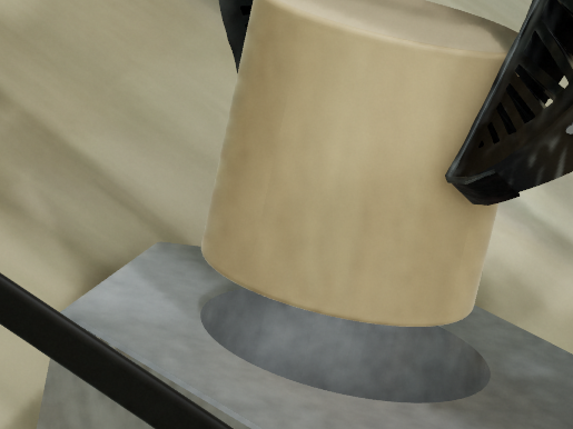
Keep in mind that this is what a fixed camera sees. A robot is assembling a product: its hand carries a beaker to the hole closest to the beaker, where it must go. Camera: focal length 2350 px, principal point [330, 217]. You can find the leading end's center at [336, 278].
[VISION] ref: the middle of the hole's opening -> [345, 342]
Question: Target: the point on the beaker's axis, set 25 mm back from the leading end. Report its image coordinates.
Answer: [362, 164]
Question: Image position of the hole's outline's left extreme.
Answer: [201, 309]
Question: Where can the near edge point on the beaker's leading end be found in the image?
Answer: [327, 317]
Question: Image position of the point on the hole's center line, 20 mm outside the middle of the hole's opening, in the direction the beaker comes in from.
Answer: [366, 252]
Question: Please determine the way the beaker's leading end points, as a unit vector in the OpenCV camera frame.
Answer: [-0.21, 0.95, 0.24]
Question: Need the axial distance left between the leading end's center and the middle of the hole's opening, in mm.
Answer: 12
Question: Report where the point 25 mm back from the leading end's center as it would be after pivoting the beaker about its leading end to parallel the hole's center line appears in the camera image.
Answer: [362, 165]
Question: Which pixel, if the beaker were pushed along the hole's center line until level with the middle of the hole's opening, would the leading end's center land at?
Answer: [324, 331]
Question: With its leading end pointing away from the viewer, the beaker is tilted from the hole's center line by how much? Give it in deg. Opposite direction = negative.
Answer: -2
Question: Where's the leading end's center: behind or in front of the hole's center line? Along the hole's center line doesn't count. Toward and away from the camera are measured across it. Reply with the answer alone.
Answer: Behind
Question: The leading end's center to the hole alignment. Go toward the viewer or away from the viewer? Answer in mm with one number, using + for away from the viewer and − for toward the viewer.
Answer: -4
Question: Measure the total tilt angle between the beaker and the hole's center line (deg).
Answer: 2
